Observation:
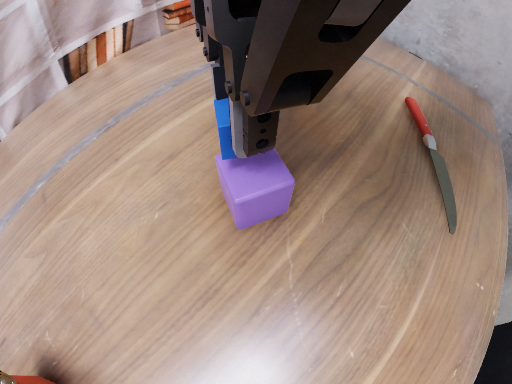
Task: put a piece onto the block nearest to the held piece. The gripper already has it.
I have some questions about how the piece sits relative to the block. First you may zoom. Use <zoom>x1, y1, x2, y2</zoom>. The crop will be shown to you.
<zoom>180, 110, 340, 270</zoom>
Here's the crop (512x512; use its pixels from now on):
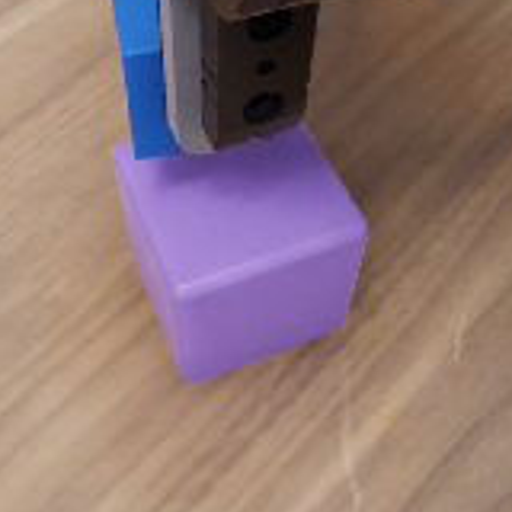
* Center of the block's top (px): (235, 181)
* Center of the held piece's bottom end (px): (193, 102)
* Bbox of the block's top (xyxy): [110, 91, 371, 295]
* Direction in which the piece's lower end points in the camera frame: [-0.02, 0.55, 0.84]
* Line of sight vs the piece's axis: 46 deg
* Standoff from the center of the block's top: 17.2 mm
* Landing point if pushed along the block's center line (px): (196, 162)
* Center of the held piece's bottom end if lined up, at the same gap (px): (235, 121)
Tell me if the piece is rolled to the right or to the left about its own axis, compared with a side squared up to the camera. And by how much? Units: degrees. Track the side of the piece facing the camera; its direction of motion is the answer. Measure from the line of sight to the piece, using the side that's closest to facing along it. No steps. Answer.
Right, 9 deg
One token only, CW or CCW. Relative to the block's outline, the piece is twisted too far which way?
CW
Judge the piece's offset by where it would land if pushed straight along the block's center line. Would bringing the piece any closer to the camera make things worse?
No
